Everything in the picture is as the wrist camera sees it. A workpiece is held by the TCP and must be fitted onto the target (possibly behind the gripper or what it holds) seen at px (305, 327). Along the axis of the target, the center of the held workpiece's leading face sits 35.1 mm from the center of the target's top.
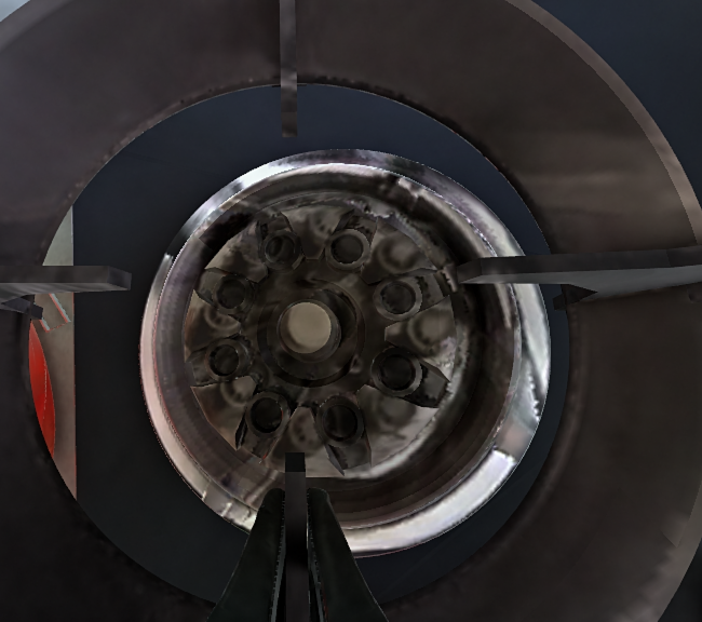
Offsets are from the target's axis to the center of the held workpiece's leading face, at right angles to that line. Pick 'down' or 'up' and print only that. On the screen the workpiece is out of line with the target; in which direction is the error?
up
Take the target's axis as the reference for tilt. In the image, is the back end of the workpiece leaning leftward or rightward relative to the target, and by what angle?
Rightward, 10°
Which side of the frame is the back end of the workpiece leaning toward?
Right
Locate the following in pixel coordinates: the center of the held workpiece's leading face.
(293, 310)
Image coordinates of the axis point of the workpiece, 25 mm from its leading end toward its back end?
(292, 294)
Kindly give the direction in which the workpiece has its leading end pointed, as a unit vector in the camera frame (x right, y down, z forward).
[0.03, 0.21, 0.98]
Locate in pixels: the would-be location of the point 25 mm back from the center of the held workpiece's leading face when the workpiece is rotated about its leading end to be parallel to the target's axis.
(279, 295)
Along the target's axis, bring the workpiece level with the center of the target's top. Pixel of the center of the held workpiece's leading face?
(306, 323)
